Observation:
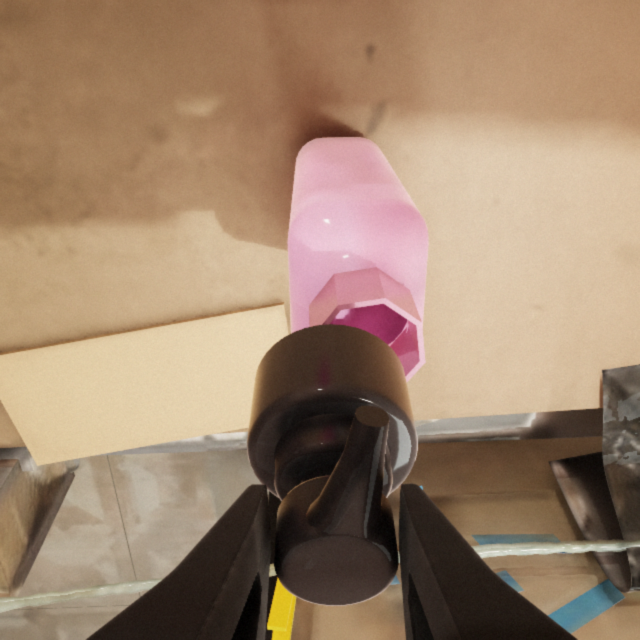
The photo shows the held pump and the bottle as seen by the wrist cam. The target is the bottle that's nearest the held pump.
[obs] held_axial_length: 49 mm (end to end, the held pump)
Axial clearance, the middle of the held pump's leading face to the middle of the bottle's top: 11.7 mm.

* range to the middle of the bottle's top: 15.6 cm
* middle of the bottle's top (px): (368,351)

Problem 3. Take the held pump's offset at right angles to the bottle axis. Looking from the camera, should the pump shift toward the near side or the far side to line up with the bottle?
Near side

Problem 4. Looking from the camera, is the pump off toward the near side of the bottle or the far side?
Far side
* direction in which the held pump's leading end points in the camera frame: [-0.01, -0.54, 0.84]
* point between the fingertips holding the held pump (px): (333,511)

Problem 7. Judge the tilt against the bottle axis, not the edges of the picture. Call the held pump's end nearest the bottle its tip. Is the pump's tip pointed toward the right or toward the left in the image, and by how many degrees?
Toward the right, 2°

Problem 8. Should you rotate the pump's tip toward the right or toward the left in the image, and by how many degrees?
Toward the left, 2°

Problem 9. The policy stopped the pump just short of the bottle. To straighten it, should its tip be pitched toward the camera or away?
Its tip should be pitched away from the camera.

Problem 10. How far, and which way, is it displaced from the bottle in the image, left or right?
10.2 mm left

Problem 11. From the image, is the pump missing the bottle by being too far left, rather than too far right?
Yes
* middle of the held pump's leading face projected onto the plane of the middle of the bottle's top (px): (328,361)
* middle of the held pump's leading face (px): (330,387)
